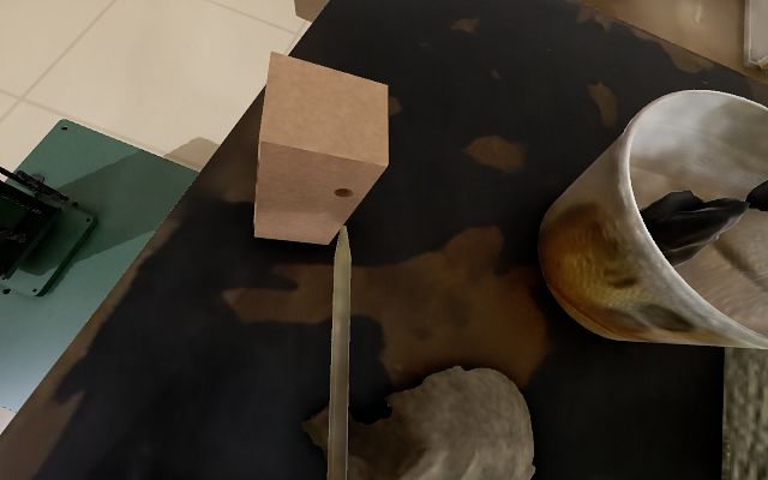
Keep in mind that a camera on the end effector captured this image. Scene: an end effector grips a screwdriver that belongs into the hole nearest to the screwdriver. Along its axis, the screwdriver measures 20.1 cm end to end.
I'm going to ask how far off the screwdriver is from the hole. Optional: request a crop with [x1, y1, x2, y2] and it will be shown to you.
[280, 170, 410, 300]
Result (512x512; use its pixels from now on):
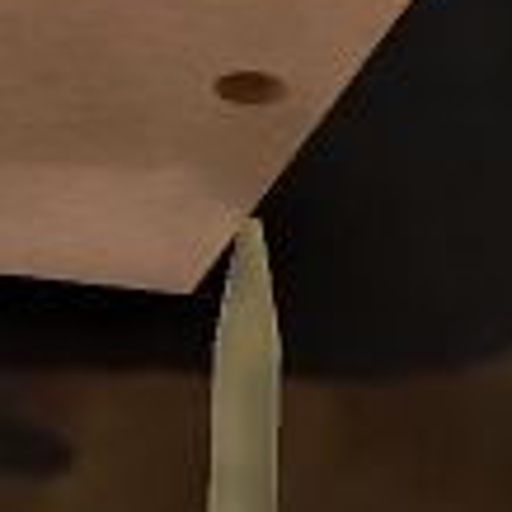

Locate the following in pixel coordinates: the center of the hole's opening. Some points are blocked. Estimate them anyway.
[252, 89]

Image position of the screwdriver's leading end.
[250, 221]

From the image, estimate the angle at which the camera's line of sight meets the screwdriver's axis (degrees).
71°

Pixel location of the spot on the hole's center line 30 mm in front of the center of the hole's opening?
[240, 395]

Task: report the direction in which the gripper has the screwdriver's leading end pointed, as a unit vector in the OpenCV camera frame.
[-0.02, -0.96, 0.28]

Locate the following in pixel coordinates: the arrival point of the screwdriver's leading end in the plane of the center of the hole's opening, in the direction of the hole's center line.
[254, 110]

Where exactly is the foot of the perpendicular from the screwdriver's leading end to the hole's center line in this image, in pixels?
[247, 203]

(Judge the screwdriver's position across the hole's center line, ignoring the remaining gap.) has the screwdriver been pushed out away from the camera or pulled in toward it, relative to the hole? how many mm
pushed out away from the camera, 4.6 mm

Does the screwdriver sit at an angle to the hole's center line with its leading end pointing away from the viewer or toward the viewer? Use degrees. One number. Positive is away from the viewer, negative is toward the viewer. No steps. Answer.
-2
